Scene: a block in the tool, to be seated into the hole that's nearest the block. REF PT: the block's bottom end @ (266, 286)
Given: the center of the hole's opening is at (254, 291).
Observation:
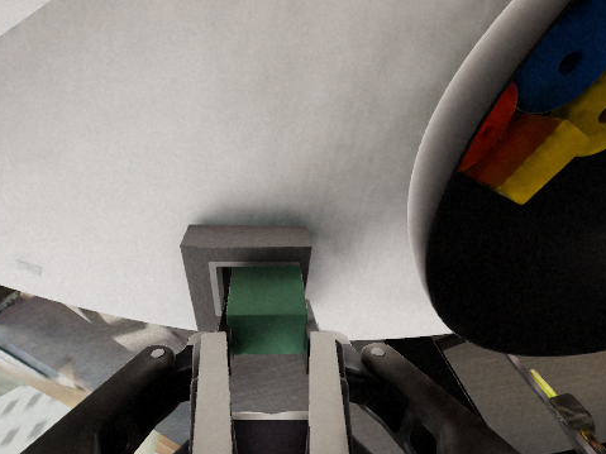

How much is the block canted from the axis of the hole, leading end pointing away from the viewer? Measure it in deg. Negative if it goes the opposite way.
-1
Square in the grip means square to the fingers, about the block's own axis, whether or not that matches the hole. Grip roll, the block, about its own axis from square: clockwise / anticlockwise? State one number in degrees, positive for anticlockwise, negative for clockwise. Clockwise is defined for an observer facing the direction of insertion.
1
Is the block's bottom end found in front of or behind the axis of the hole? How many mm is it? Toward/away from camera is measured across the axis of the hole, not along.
In front, 4.8 mm
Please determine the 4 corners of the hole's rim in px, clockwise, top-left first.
(215, 266), (292, 266), (288, 312), (221, 312)
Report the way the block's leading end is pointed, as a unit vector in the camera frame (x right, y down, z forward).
[-0.02, -0.64, 0.77]
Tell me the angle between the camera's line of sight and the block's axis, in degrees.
42 deg
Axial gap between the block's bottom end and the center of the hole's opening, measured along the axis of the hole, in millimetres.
0.9 mm
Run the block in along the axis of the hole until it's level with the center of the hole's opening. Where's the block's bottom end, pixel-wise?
(266, 285)
